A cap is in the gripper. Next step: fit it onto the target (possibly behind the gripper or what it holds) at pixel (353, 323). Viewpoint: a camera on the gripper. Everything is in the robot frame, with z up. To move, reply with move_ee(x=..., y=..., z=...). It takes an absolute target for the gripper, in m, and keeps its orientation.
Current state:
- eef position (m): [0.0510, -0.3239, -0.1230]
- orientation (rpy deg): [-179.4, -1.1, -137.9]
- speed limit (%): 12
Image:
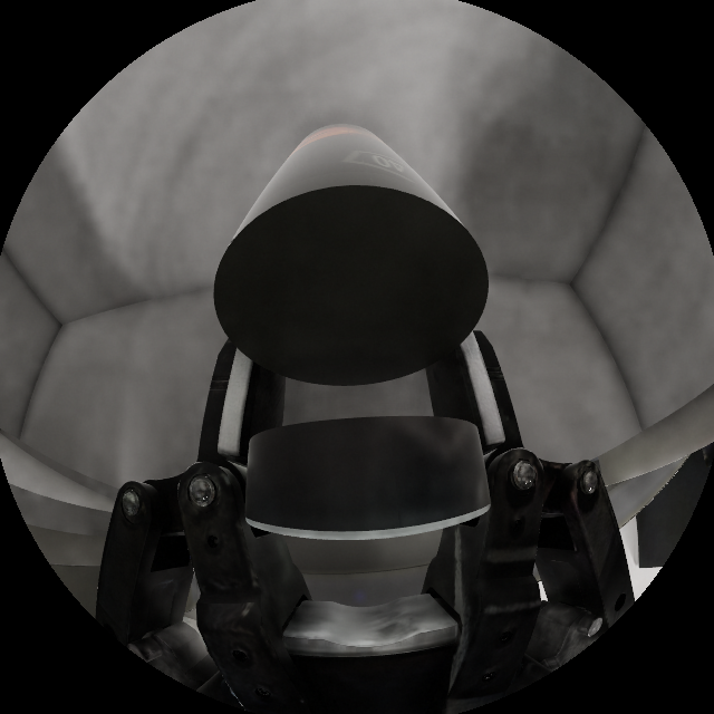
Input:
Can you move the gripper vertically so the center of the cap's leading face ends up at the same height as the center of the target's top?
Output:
move_ee(x=0.0510, y=-0.3239, z=-0.1376)
